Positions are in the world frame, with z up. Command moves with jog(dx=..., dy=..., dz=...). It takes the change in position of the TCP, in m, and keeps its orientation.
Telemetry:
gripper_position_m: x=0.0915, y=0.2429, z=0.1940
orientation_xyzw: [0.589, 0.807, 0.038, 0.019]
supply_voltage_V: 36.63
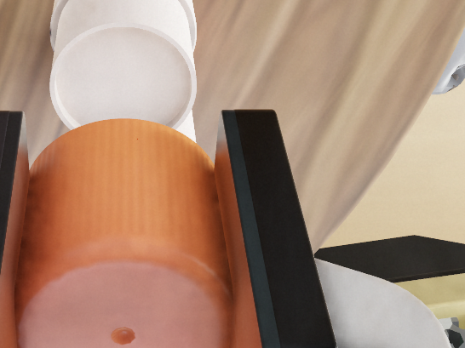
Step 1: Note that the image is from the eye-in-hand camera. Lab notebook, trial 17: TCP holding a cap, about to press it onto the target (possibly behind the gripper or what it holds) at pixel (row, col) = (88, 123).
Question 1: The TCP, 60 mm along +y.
jog(dx=0.0000, dy=0.0600, dz=0.0000)
